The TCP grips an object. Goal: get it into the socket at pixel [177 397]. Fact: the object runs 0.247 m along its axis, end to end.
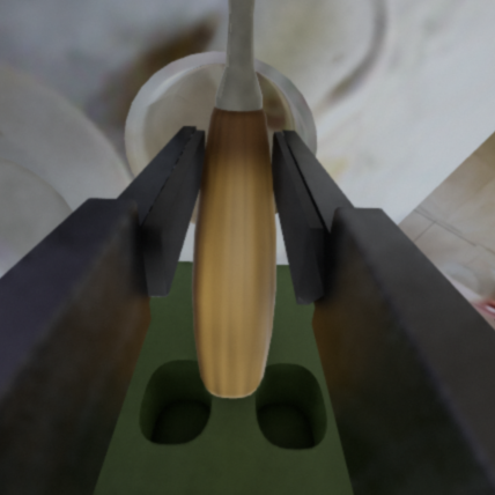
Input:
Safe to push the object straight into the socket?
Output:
No. Tilt the object's rear end 4° toward the viewer, pivoting on its leading end. Move the object 23.0 mm to the left and 9.9 mm away from the viewer. Then slide it straight in.
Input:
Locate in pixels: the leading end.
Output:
[232, 367]
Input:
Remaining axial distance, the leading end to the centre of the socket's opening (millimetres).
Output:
32.7 mm
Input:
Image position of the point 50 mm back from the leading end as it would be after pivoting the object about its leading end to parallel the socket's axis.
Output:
[234, 273]
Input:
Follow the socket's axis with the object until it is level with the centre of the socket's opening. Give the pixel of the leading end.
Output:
[231, 412]
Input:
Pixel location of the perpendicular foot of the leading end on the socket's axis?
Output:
[172, 351]
